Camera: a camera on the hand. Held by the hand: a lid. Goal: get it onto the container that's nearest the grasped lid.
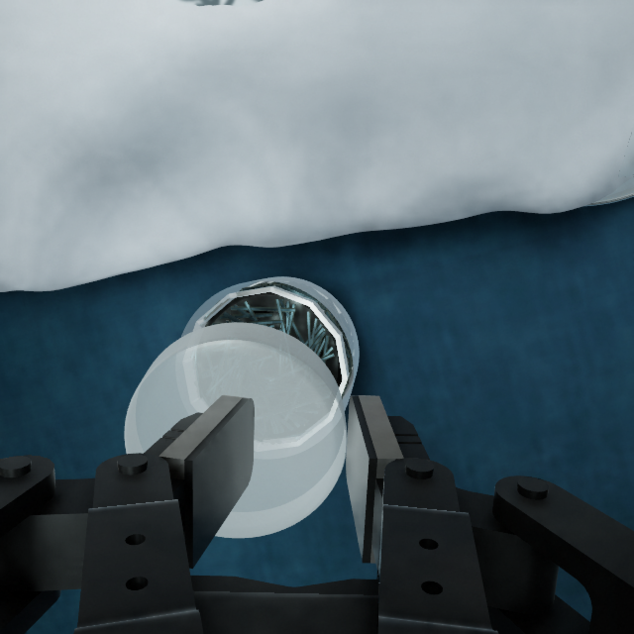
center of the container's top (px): (264, 370)
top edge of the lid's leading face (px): (237, 322)
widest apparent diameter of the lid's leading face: 209 px
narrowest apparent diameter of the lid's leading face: 188 px
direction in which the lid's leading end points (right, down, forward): [-0.02, -0.30, 0.96]
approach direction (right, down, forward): [0.11, -0.09, 0.99]
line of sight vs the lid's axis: 26.8 degrees

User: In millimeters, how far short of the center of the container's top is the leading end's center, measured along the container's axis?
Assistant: Hard to tell from nearly end-on: about 3 to 23 mm. A look from the side would settle it.
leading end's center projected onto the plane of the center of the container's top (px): (255, 405)

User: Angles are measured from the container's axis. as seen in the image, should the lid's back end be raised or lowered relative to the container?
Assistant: it should be raised.

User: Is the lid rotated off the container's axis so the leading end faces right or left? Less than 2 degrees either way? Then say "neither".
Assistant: left

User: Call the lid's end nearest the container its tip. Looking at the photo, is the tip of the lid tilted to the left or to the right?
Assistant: To the left.

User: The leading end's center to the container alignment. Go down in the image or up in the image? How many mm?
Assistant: 10 mm up
